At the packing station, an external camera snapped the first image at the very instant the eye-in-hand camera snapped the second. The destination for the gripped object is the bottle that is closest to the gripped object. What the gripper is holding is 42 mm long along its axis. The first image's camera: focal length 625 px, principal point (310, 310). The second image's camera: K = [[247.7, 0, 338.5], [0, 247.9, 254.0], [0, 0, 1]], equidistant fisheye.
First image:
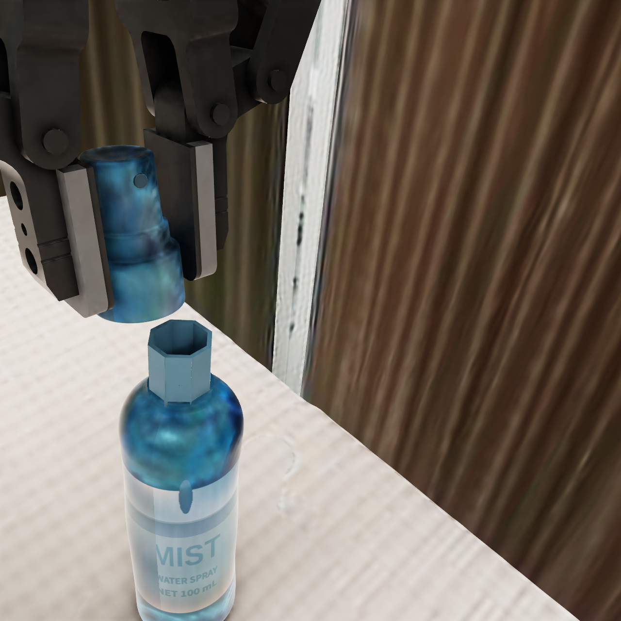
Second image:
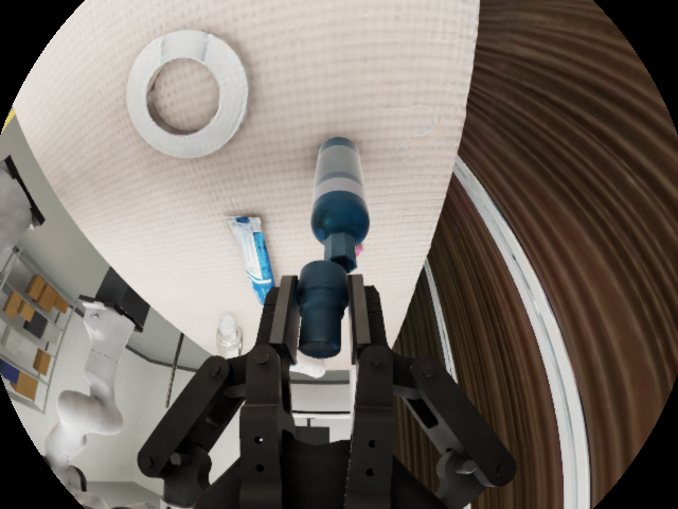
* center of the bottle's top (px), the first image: (180, 337)
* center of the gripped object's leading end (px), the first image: (139, 303)
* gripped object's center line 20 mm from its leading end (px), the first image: (131, 235)
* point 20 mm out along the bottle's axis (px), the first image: (179, 279)
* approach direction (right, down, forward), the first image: [-0.11, 0.81, 0.57]
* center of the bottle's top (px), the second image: (340, 265)
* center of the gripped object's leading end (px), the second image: (324, 276)
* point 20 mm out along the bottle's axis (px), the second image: (341, 296)
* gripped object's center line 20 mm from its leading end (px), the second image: (323, 308)
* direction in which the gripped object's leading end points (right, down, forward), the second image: [-0.02, -0.68, 0.74]
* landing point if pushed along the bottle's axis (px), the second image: (324, 258)
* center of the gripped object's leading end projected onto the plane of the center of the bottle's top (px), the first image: (141, 336)
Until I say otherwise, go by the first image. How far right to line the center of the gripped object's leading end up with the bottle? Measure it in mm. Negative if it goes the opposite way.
11
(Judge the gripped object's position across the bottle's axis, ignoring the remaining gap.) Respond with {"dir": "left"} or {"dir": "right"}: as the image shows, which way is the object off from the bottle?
{"dir": "left"}
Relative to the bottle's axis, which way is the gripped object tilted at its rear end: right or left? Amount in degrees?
3° left
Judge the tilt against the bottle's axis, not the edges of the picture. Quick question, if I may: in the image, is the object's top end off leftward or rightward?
It is off 3° leftward.
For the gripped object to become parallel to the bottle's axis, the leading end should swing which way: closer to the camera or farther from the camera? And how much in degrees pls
7° farther
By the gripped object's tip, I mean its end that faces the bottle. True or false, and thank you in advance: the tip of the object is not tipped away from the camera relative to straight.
True
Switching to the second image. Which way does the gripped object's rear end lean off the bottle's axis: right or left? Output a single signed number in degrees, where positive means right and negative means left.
0
